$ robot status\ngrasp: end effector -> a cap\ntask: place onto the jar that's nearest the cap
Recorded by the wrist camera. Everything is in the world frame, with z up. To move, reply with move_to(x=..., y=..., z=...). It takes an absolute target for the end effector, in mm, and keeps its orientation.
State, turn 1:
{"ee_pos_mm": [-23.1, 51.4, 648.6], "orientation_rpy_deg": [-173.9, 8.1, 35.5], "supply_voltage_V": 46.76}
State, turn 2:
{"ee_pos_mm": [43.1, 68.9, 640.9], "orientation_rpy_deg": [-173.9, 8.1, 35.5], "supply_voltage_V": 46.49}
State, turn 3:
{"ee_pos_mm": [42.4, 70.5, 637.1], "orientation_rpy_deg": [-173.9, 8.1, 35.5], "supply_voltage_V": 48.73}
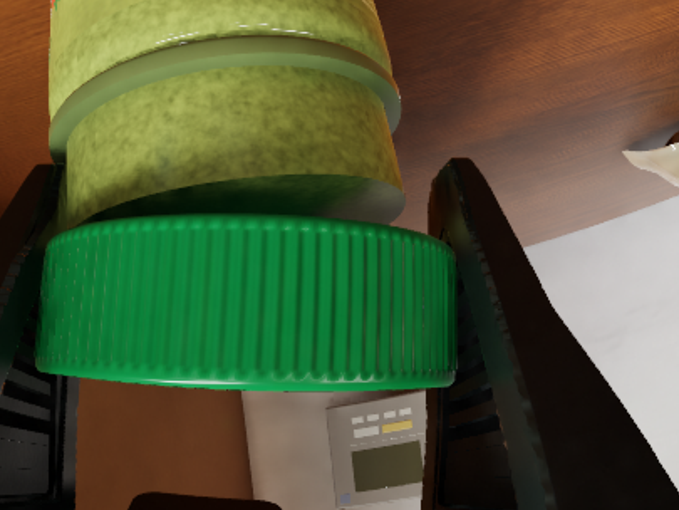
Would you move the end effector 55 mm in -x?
move_to(x=-12.6, y=70.5, z=637.1)

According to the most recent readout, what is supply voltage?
48.73 V

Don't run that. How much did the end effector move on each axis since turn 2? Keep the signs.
[-0.7, 1.6, -3.8]

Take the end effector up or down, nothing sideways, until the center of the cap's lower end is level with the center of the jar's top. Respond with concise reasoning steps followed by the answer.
Now at [42.4, 70.5, 637.1]
Move by [0.0, 0.0, -7.0]
x: 42.4 + 0.0 = 42.4
y: 70.5 + 0.0 = 70.5
z: 637.1 - 7.0 = 630.1
Answer: move_to(x=42.4, y=70.5, z=630.1)
